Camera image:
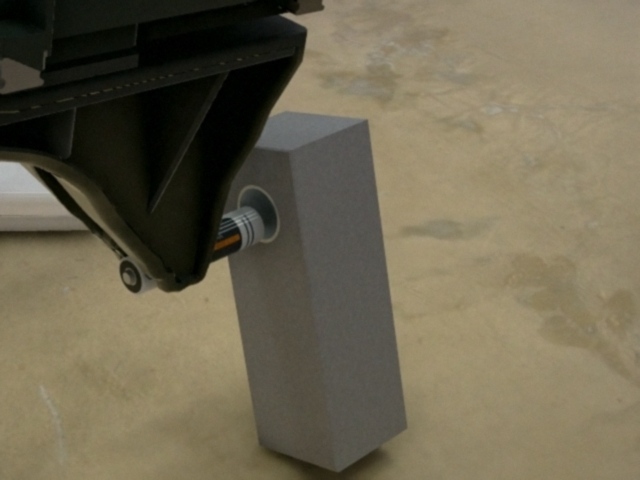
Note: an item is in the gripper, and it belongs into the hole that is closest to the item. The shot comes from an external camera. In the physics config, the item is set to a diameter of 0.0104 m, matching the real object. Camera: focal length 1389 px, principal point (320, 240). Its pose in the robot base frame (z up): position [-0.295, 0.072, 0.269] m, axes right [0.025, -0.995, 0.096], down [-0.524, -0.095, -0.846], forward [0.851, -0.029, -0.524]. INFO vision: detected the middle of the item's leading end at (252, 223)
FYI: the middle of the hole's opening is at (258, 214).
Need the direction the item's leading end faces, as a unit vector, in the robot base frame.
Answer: [0.73, -0.68, 0.00]

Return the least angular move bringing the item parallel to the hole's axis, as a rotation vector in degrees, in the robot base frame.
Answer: [0, 0, 0]

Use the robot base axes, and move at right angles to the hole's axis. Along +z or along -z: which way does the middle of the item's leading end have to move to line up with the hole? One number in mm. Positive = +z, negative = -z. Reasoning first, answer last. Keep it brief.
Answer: Move down in the image ≈ -1.8 mm, along [-0.44, -0.49, -0.75]
Move farther from the camera ≈ -2.3 mm, along [0.51, 0.56, -0.66]
z: -1.8 × -0.75 + -2.3 × -0.66 = 2.9 mm
=> 2.9

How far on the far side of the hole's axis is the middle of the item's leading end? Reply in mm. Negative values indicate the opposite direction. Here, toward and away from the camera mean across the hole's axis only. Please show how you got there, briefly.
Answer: Leading end at (252, 223), hole at (258, 214)
Gap along the axis ≈ 1.4 mm
Pushed straight in, it lands at (256, 222)
Its miss has a component of 5.3 px farther from the camera
Scale that way ≈ 2.3 px/mm
Offset = 5.3 / 2.3 = 2.3 mm
=> 2.3

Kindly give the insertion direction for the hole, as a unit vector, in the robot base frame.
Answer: [0.74, -0.67, 0.00]
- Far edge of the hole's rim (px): (243, 220)
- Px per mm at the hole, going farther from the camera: 2.3
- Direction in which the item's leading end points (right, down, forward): [0.69, -0.32, 0.64]
